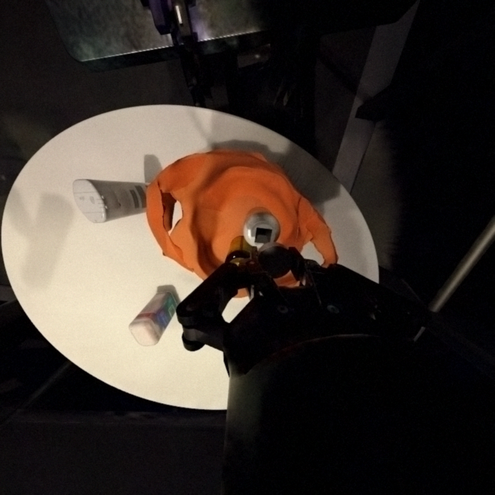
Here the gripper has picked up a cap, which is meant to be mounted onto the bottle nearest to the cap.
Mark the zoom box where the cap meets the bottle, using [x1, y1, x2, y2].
[220, 220, 320, 320]
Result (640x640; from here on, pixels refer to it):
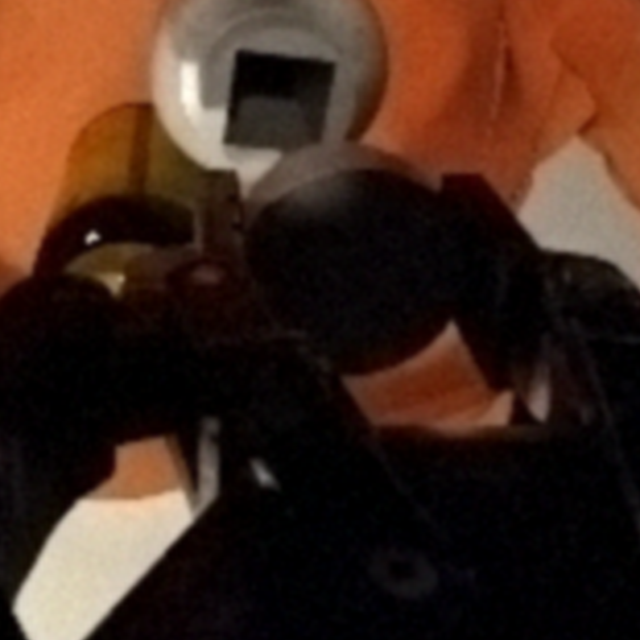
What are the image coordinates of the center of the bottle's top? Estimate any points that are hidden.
[278, 103]
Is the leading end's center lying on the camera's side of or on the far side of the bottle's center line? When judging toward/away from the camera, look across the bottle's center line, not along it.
far side
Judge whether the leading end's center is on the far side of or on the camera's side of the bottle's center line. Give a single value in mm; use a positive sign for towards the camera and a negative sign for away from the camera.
-16.4
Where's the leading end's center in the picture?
[335, 235]
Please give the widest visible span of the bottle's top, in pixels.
155 px
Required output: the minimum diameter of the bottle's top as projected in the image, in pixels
145 px
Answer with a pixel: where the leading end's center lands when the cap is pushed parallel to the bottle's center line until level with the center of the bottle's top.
[312, 168]
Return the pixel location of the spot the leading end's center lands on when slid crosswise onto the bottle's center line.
[296, 160]
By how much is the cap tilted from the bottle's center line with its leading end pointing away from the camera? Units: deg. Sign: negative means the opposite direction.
-0.4
